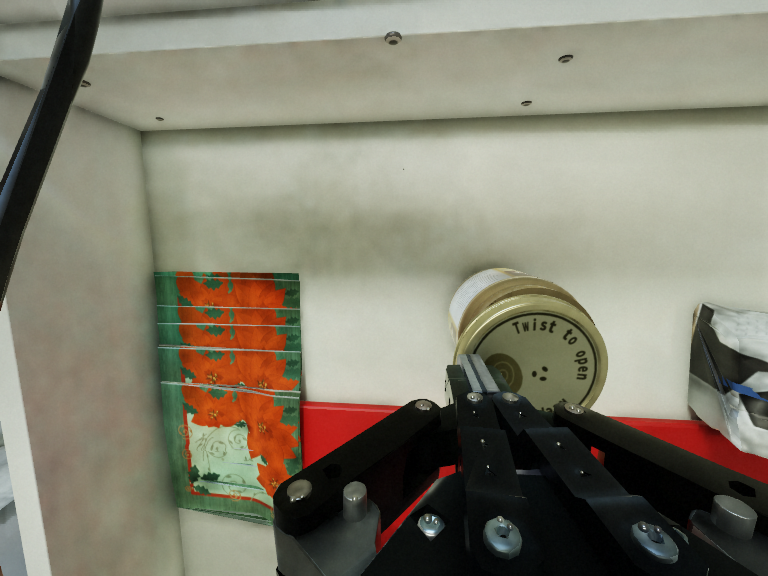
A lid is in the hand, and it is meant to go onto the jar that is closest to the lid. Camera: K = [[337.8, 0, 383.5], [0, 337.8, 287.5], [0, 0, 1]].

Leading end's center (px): (525,364)
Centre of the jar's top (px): (532,350)
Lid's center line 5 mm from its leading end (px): (529,368)
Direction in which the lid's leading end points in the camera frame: [0.04, -0.23, 0.97]
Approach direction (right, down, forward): [0.10, -0.14, 0.99]
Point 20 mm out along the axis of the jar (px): (547,364)
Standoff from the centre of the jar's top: 8.0 mm
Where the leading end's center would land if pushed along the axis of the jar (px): (520,358)
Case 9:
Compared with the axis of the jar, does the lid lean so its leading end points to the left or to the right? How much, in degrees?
Left, 3°
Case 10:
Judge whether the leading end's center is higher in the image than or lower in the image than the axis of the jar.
Lower
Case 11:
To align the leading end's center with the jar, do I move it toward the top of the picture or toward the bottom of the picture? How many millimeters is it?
Up, 4.9 mm
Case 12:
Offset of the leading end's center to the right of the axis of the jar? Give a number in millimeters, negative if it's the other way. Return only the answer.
-5.7
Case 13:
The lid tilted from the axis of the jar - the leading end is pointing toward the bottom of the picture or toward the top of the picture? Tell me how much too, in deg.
Up, 5°
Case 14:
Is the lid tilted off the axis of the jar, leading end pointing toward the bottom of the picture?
No
